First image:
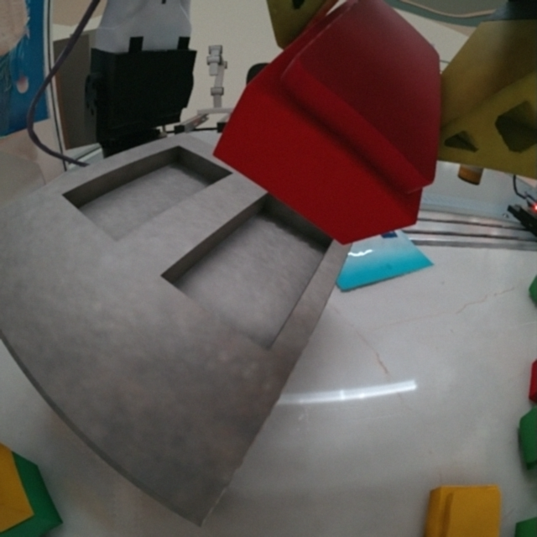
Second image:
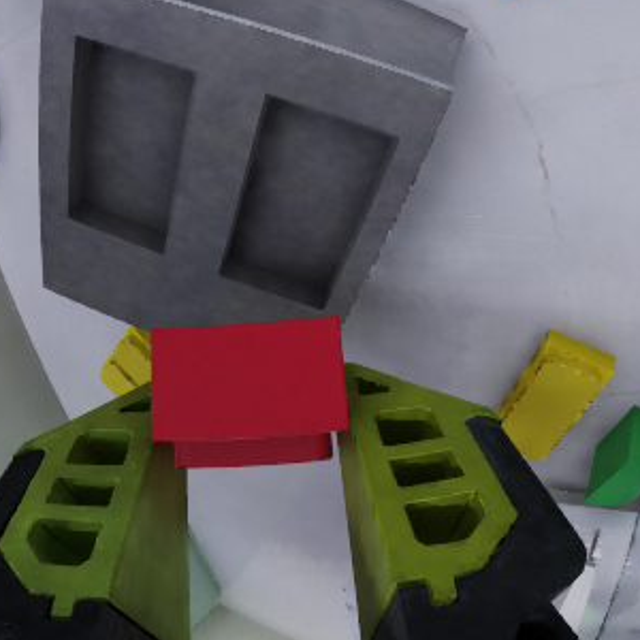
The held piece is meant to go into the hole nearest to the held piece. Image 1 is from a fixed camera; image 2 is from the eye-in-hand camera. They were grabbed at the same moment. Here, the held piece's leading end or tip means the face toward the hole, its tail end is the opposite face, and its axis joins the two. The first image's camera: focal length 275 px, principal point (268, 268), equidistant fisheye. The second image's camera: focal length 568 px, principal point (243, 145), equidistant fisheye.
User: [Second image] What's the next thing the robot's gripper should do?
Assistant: Tilt the held piece's tail end 22 deg to the left and 28 deg nearer to the camera, pivoting on its leading end. Roll it 14 deg clockwise, as seen from its tail end. Then slide it straight in.
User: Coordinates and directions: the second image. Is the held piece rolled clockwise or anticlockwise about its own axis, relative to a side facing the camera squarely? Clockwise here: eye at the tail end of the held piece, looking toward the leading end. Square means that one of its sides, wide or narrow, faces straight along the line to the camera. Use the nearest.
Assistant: anticlockwise
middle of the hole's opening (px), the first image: (268, 248)
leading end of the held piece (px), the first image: (332, 109)
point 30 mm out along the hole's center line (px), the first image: (301, 174)
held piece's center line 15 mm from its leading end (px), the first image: (370, 75)
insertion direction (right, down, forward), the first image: [-0.32, 0.66, 0.69]
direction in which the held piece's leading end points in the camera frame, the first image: [-0.39, 0.11, 0.91]
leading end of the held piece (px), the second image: (255, 351)
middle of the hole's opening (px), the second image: (298, 215)
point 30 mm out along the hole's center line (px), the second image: (275, 287)
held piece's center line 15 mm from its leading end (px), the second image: (259, 418)
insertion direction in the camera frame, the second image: [0.27, -0.49, 0.83]
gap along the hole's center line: 50.9 mm
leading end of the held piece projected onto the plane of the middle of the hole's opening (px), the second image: (299, 216)
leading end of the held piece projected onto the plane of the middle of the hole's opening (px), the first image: (269, 249)
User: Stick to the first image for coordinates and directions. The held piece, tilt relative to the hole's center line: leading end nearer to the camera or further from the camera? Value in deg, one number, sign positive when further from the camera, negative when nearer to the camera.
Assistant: 31
